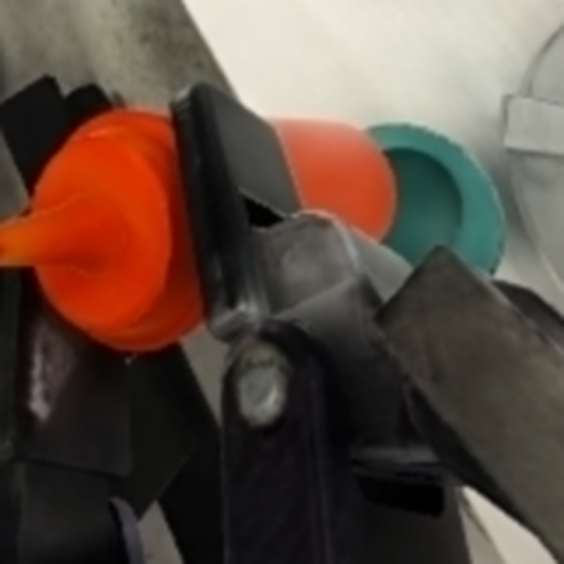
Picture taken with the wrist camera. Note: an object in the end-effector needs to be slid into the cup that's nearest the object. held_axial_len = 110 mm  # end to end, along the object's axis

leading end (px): [329, 188]
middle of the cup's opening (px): [402, 218]
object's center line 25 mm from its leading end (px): [287, 195]
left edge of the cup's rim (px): [311, 216]
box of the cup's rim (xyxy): [312, 128, 499, 316]
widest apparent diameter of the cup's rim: 198 px
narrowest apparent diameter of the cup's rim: 178 px
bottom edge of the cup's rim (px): [409, 316]
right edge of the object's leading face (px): [396, 190]
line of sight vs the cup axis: 4.8 deg
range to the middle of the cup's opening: 19.3 cm
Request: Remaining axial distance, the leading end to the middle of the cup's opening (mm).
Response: Can't tell exactly from nearly end-on: roughly 1 to 22 mm. A side view would settle it.
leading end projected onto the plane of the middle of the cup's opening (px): [331, 186]
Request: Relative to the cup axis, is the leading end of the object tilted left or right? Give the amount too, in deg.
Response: 15.4 deg right
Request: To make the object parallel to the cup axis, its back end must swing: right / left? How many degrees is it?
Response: 15.4 deg right
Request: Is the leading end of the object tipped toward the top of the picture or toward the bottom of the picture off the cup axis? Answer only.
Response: up
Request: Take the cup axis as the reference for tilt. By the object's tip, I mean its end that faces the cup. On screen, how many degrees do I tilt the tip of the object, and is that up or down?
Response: 1.6°, down
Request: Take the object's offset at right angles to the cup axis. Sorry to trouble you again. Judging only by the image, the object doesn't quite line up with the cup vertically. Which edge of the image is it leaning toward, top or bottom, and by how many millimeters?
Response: Top, 7.5 mm
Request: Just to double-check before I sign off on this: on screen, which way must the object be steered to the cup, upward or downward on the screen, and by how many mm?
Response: Downward, 7.5 mm
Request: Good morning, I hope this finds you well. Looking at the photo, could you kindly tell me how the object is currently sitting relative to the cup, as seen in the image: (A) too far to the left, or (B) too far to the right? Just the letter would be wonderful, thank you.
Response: A
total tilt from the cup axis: 15.4 deg
